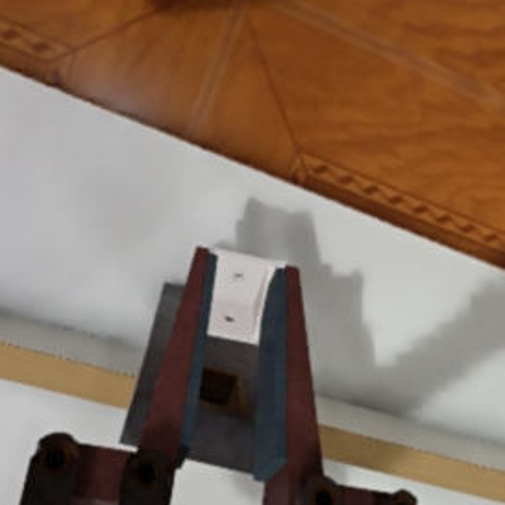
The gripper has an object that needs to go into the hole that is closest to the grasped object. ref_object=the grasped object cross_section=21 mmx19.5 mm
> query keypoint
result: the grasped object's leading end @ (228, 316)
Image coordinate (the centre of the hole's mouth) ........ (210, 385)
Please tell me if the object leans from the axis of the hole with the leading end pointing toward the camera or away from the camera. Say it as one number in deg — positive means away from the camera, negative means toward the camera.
26
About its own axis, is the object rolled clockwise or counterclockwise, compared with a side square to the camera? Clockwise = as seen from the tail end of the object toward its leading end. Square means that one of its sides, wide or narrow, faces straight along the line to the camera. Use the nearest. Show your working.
Across its leading end, its midline runs from (200, 310) to (257, 322)
Square to the camera, that would run from (201, 306) to (256, 326)
So it's rolled about 12° counterclockwise
Answer: Counterclockwise
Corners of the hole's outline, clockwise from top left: (182, 362), (237, 376), (241, 410), (179, 394)
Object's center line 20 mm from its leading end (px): (242, 278)
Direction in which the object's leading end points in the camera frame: [-0.23, 0.74, 0.64]
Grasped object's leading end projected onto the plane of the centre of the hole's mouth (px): (205, 383)
